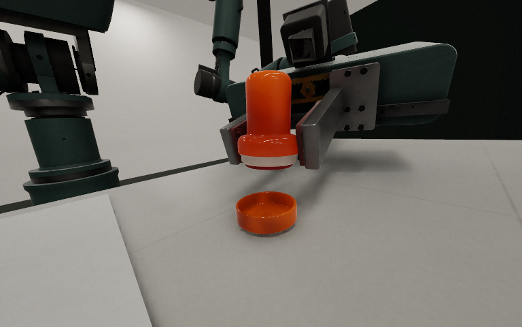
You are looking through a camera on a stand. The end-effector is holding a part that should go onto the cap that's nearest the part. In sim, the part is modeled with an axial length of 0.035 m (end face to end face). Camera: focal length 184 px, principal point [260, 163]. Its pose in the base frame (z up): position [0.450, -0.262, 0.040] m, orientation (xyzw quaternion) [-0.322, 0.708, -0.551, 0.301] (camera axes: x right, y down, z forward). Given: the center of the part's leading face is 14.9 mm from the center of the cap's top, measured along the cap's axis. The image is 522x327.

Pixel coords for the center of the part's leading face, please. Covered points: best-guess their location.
[268, 164]
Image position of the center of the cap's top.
[265, 202]
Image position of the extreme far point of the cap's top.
[265, 191]
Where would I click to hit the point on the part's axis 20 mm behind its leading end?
[268, 115]
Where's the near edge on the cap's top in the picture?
[266, 217]
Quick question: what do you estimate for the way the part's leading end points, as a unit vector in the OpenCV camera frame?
[0.01, 0.98, 0.21]
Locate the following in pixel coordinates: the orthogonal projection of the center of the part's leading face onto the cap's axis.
[263, 167]
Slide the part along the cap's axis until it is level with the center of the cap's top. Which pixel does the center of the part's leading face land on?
[270, 196]
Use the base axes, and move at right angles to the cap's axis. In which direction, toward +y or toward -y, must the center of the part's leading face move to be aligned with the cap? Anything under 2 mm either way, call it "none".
+y
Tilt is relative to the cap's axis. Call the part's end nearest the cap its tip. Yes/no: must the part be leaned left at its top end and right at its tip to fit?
yes
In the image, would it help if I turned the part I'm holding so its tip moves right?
Yes
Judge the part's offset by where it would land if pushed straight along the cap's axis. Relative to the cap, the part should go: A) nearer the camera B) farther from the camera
A
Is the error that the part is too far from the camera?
Yes
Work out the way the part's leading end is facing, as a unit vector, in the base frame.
[0.04, 0.04, -1.00]
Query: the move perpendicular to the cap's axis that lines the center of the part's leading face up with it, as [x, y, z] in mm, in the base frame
[-2.6, 5.1, 0.0]
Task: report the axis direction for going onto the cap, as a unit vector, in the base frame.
[0.00, 0.00, -1.00]
